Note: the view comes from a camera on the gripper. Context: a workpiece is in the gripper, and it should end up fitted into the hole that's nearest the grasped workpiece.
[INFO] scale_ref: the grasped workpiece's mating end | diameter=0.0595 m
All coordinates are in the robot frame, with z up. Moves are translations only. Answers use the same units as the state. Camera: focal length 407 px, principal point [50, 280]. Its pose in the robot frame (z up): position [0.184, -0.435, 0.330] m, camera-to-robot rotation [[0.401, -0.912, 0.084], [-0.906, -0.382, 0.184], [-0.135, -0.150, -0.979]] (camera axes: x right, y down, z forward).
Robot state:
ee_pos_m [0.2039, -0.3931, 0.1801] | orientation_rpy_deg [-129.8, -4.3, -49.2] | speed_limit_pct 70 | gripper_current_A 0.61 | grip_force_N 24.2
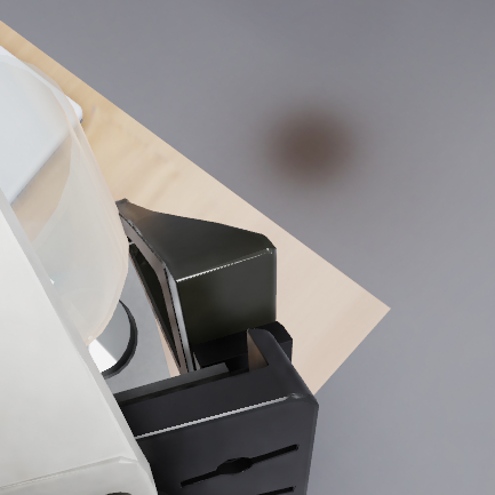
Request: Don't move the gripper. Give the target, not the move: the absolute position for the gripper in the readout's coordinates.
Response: [0.2039, -0.3931, 0.1801]

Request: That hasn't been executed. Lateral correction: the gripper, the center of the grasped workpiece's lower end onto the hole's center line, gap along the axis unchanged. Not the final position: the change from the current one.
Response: [-0.0014, -0.0052, 0.0000]
